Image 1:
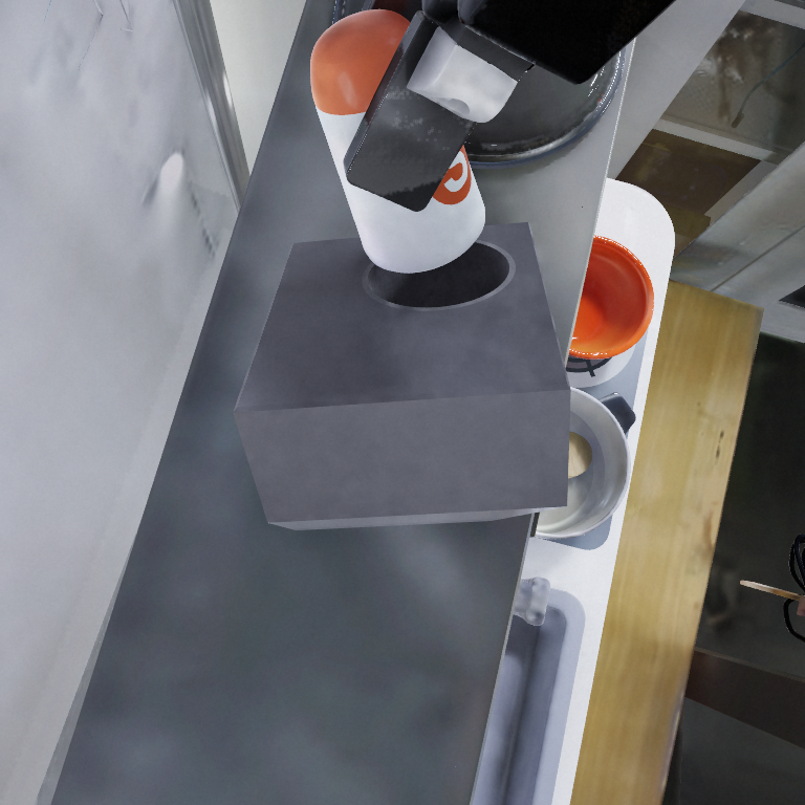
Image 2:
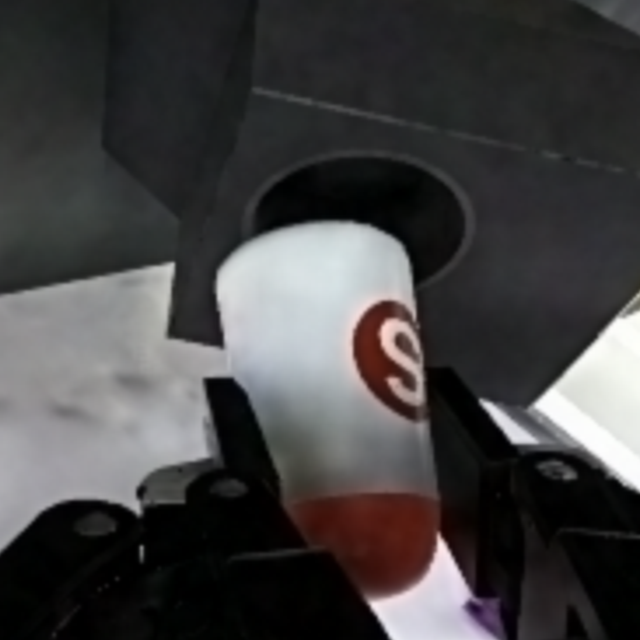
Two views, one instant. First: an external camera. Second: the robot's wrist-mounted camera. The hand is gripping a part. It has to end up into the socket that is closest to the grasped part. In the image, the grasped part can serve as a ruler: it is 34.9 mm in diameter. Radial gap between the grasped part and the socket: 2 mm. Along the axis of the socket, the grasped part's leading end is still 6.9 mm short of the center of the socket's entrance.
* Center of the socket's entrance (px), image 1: (437, 271)
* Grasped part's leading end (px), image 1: (426, 236)
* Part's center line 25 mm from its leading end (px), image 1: (399, 158)
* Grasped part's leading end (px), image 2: (308, 260)
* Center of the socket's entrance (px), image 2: (355, 232)
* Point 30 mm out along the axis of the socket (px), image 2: (359, 366)
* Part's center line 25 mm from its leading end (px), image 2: (328, 390)
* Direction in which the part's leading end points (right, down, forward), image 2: [-0.06, -0.89, 0.45]
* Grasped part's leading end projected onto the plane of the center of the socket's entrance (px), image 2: (309, 232)
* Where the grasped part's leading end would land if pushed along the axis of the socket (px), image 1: (428, 258)
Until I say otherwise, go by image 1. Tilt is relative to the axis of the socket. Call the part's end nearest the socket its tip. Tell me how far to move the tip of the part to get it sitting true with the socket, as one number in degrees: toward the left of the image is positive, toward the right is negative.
11°
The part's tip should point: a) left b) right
a
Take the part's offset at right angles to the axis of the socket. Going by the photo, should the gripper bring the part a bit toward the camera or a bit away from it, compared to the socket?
A bit toward the camera, 8.3 mm.
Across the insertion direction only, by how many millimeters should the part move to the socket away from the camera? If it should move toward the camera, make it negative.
-8.3 mm
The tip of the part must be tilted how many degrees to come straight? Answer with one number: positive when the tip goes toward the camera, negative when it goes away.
+11°
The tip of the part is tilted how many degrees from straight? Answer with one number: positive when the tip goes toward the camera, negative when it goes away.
-11°
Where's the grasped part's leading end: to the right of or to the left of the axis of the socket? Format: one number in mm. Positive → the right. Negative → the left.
-2.2
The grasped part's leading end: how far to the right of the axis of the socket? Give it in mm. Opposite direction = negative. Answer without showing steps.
-2.2
